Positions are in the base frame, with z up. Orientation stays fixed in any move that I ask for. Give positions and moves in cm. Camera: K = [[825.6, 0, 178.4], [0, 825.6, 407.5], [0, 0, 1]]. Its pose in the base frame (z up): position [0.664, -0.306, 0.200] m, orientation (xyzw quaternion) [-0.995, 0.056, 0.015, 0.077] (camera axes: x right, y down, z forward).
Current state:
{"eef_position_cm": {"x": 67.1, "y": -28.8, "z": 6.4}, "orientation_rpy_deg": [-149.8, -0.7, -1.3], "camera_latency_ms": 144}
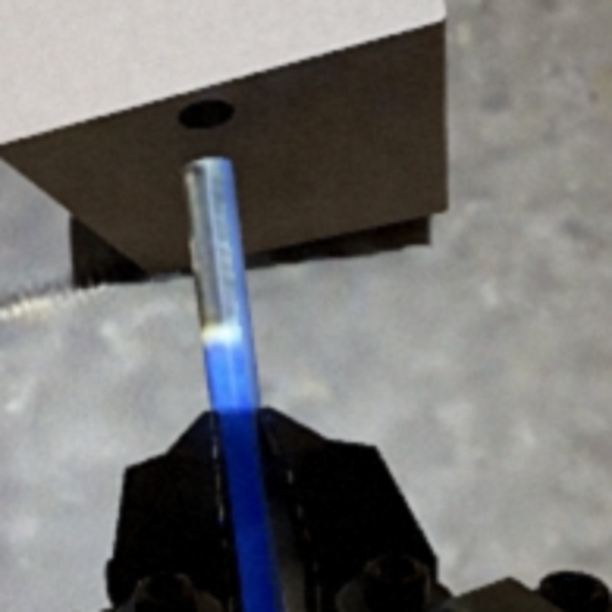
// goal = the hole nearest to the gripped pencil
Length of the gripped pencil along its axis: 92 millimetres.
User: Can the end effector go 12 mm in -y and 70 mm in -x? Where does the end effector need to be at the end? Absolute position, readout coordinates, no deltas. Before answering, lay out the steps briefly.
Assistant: Now at {"x": 67.1, "y": -28.8, "z": 6.4}
Move by {"x": -7.0, "y": -1.2, "z": 0.0}
x: 67.1 - 7.0 = 60.1
y: -28.8 - 1.2 = -30.0
z: 6.4 + 0.0 = 6.4
Final answer: {"x": 60.1, "y": -30.0, "z": 6.4}
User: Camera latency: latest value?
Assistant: 144 ms
